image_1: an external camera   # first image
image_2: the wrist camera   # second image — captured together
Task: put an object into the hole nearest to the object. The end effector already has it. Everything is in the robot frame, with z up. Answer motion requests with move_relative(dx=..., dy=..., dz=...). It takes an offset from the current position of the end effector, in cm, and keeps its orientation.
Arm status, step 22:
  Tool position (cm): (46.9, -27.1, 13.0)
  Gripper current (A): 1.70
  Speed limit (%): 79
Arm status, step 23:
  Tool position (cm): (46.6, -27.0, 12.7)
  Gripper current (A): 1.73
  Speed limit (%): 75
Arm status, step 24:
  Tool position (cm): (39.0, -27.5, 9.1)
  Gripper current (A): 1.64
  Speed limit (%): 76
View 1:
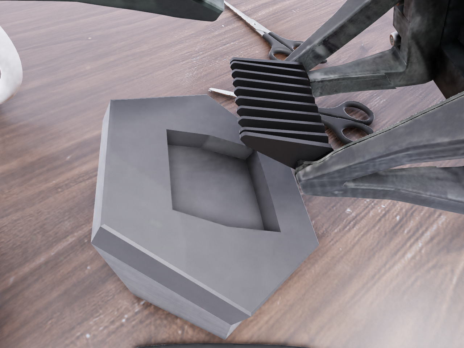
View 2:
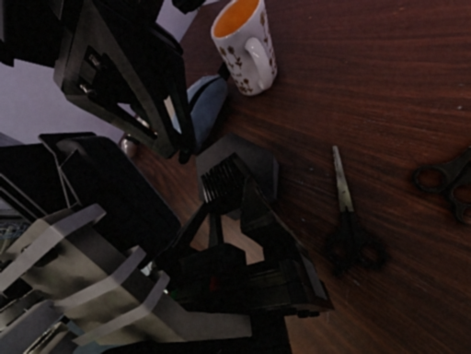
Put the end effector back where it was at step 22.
move_relative(dx=7.9, dy=0.4, dz=3.9)
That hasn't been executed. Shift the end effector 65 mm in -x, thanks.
move_relative(dx=-6.5, dy=0.0, dz=0.0)
